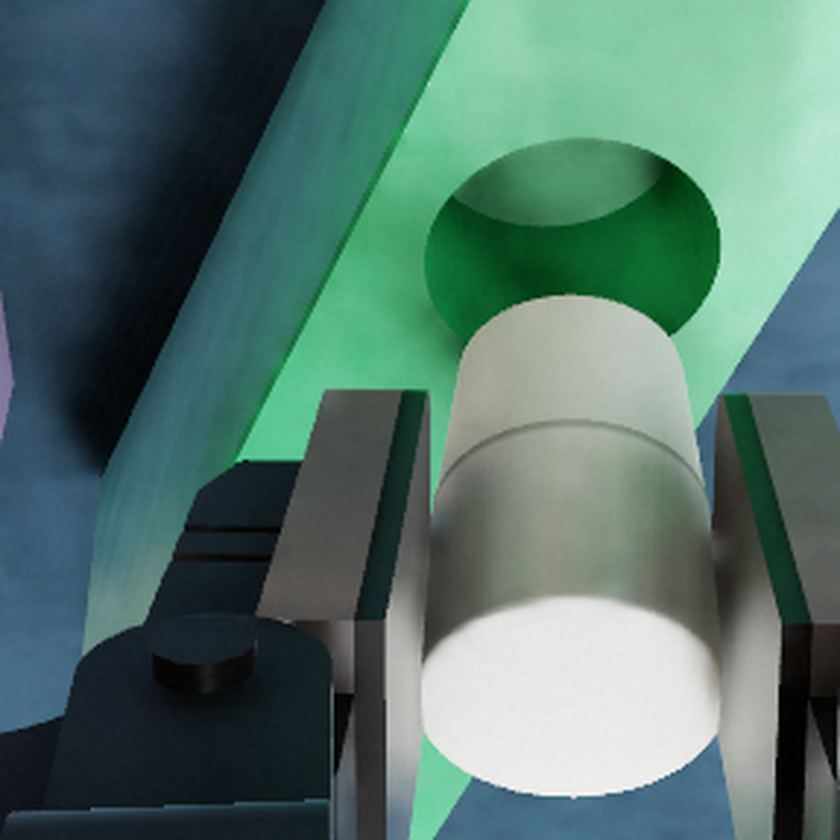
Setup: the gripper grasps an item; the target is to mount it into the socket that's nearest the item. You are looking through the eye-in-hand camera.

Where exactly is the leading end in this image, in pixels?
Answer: [570, 374]
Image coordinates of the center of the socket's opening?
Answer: [573, 259]
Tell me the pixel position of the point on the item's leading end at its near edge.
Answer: [558, 291]
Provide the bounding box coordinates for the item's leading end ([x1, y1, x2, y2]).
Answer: [457, 291, 683, 453]
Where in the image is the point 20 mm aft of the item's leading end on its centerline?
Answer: [570, 583]
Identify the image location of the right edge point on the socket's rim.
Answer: [721, 238]
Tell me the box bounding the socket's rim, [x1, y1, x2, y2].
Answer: [424, 138, 721, 371]
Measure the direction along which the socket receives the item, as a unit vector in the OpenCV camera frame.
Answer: [-0.10, -0.58, 0.81]
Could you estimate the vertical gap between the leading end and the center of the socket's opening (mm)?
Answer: 3.6
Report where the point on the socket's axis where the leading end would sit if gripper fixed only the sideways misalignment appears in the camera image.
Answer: [577, 290]
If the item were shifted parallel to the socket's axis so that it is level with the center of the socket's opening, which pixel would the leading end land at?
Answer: [566, 342]
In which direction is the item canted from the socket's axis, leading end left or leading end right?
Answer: right
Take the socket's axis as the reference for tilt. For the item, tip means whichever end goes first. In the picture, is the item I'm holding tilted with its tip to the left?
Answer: No
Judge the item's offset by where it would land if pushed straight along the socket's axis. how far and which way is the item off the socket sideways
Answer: 1.4 mm left
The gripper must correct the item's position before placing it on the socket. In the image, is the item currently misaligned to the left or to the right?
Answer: To the left
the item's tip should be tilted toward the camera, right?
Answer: no
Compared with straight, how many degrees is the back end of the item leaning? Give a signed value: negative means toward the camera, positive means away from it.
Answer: +2°
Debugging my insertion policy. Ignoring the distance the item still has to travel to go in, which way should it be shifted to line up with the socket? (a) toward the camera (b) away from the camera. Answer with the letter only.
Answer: a
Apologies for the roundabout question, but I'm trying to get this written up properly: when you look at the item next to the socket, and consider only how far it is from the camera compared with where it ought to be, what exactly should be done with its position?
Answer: Move it closer to the camera
